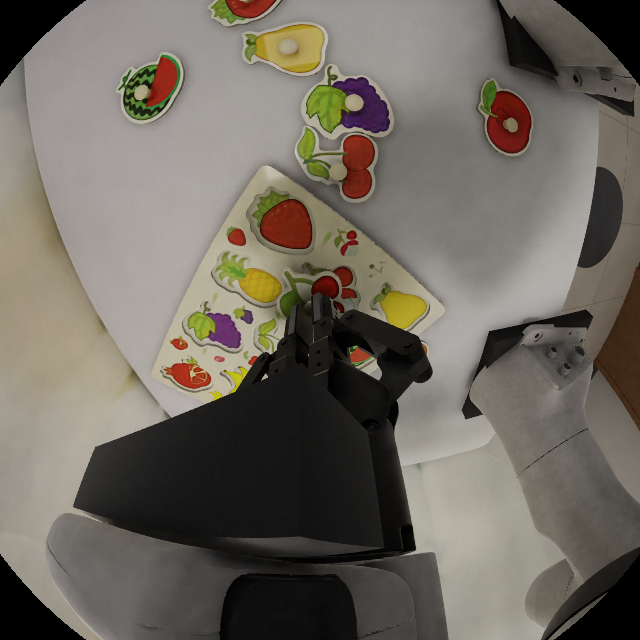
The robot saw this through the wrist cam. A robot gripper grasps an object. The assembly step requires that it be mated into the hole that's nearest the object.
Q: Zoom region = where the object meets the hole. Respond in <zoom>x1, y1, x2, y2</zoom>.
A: <zoom>190, 190, 390, 390</zoom>
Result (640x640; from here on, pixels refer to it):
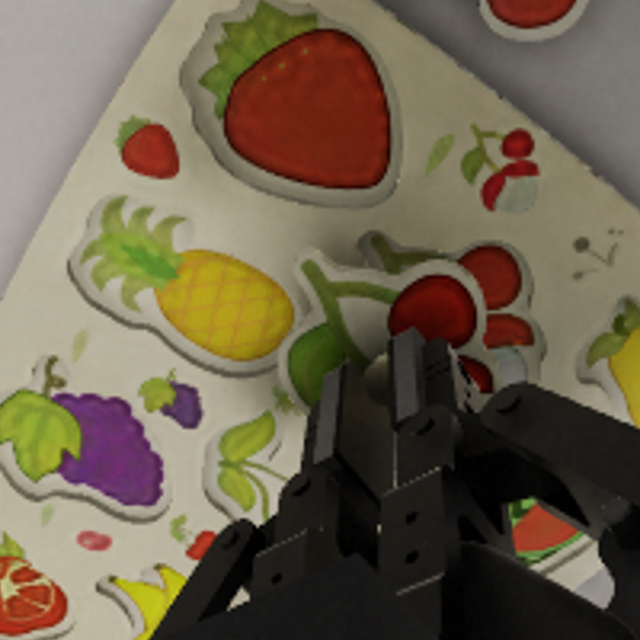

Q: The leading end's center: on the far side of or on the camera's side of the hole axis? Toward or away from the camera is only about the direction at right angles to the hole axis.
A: camera's side

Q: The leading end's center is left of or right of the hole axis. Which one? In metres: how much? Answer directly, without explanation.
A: 0.015 m left

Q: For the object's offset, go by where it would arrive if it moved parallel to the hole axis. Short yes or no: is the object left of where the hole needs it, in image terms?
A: Yes

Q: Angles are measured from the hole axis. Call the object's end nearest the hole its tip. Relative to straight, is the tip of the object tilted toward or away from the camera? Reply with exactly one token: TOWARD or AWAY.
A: AWAY

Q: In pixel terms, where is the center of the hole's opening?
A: (444, 340)

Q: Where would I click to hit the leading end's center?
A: (391, 371)

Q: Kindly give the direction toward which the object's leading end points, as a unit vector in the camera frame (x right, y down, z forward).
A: [0.00, -0.55, 0.84]

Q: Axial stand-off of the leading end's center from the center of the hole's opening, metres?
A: 0.025 m

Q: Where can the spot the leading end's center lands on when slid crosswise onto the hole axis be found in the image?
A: (451, 391)

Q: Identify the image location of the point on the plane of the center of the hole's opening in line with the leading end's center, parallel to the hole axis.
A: (390, 321)

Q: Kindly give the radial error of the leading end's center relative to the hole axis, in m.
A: 0.017
